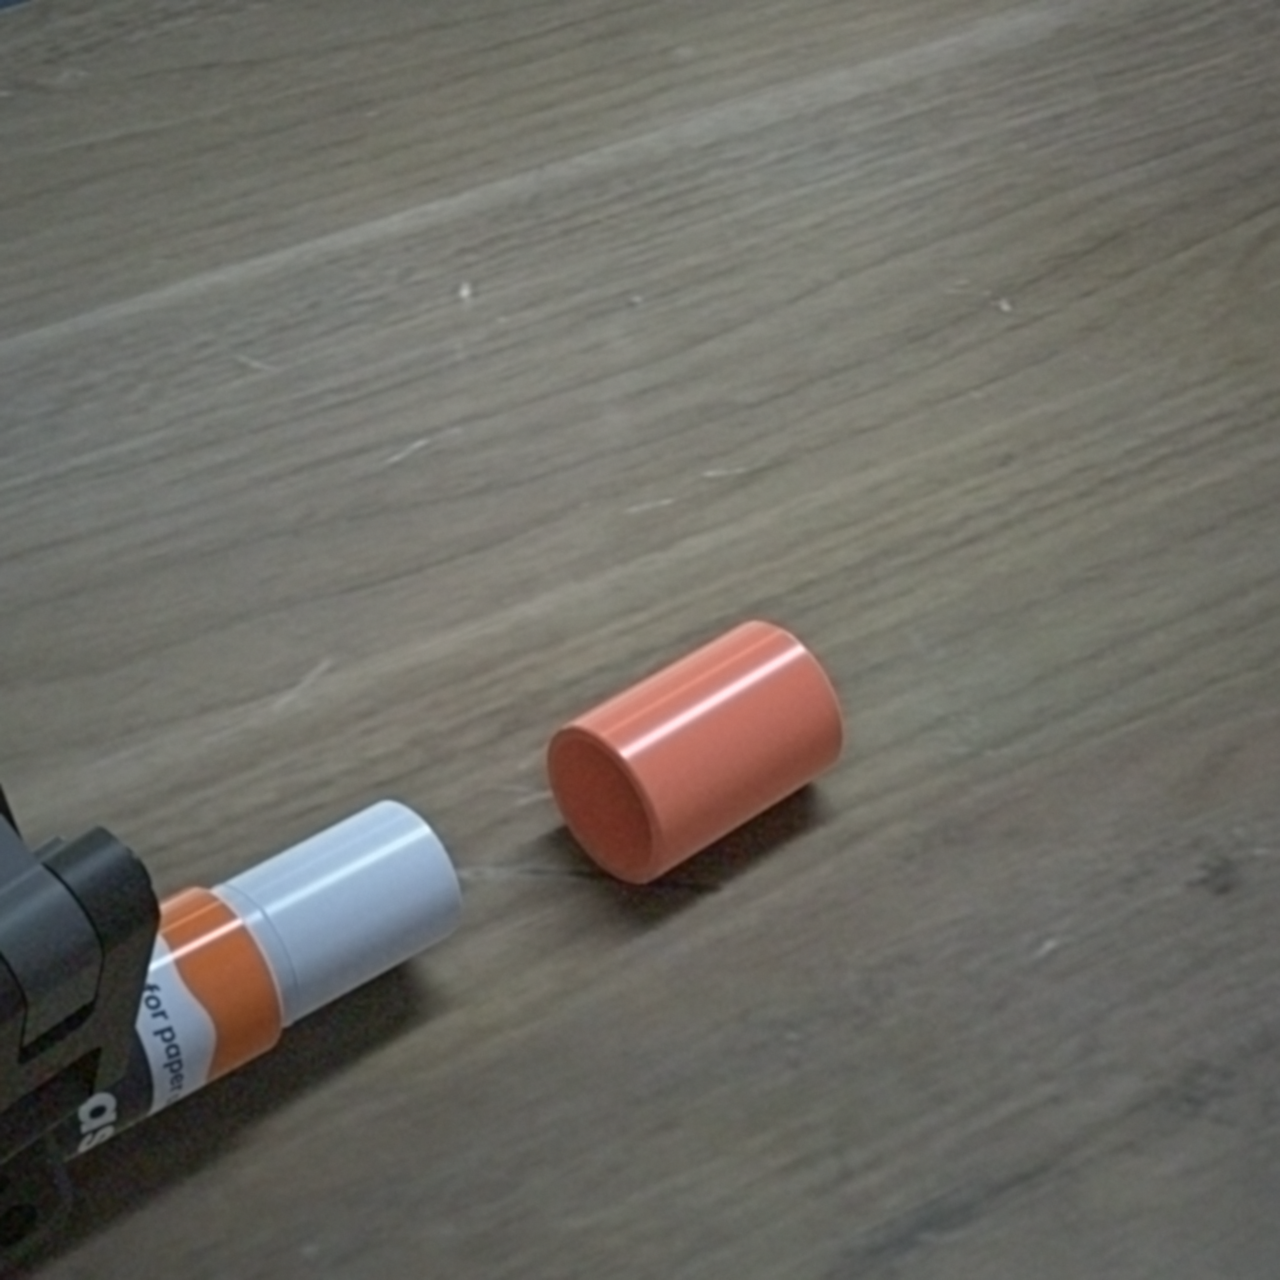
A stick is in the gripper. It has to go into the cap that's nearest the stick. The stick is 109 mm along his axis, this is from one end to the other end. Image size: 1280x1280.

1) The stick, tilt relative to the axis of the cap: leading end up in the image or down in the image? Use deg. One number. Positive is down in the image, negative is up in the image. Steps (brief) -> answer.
Leading end at (414, 868)
30 mm back along its center line: (238, 962)
If it were straight, that would be at (239, 971)
The difference has a component of 7.9 px up in the image
At about 7.51 px/mm, that's 7.9 / 7.51 = 1.1 mm
Its rear end leans asin(1.1 / 30) = 2° that way, so its leading end points down in the image
Answer: 2
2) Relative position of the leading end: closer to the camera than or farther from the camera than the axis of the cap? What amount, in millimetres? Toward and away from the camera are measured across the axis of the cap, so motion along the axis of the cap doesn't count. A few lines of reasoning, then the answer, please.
Leading end at (414, 868), cap at (602, 805)
Gap along the axis ≈ 29.5 mm
Pushed straight in, it lands at (578, 772)
Its miss has a component of 4.5 px farther from the camera
Scale that way ≈ 3.37 px/mm
Offset = 4.5 / 3.37 = 1.3 mm
Answer: 1.3 mm farther
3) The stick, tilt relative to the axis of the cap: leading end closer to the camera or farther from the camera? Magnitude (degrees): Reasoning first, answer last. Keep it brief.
Leading end at (414, 868)
30 mm back along its center line: (238, 962)
If it were straight, that would be at (239, 971)
The difference has a component of 3.7 px closer to the camera
At about 2.89 px/mm, that's 3.7 / 2.89 = 1.3 mm
Its rear end leans asin(1.3 / 30) = 2° that way, so its leading end points farther from the camera
Answer: 2° farther
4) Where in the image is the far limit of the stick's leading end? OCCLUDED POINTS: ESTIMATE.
(385, 886)
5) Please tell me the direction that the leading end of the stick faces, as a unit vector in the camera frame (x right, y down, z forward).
[0.75, -0.38, 0.54]
